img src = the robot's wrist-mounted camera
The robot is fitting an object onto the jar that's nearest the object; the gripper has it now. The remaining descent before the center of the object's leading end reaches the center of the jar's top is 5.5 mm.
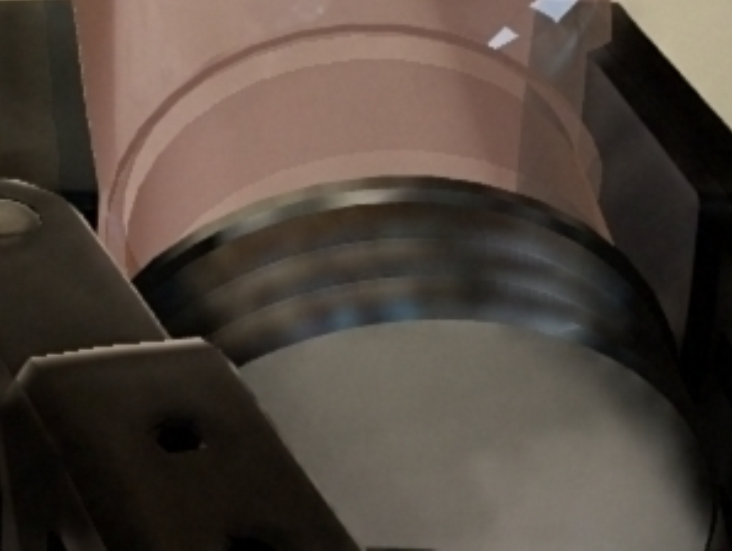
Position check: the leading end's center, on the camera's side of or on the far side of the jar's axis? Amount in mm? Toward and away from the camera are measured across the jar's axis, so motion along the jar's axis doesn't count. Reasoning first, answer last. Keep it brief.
Leading end at (367, 406), jar at (381, 343)
Gap along the axis ≈ 5.5 mm
Pushed straight on, it lands at (358, 350)
Its miss has a component of 4.5 px away from the camera
Scale that way ≈ 9.62 px/mm
Offset = 4.5 / 9.62 = 0.5 mm
Final answer: 0.5 mm to the far side
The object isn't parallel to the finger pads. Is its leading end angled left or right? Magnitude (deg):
1 degree right
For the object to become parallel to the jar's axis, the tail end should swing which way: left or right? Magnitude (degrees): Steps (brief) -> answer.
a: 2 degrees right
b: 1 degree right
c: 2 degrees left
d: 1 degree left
Leading end at (367, 406)
10 mm back along its center line: (392, 517)
If it were straight, that would be at (386, 517)
The difference has a component of 5.8 px right
At about 14.77 px/mm, that's 5.8 / 14.77 = 0.4 mm
Its tail end leans asin(0.4 / 10) = 2° that way, so its leading end points left
Final answer: c
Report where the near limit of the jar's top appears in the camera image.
(349, 153)
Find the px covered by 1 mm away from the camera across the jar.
9.6
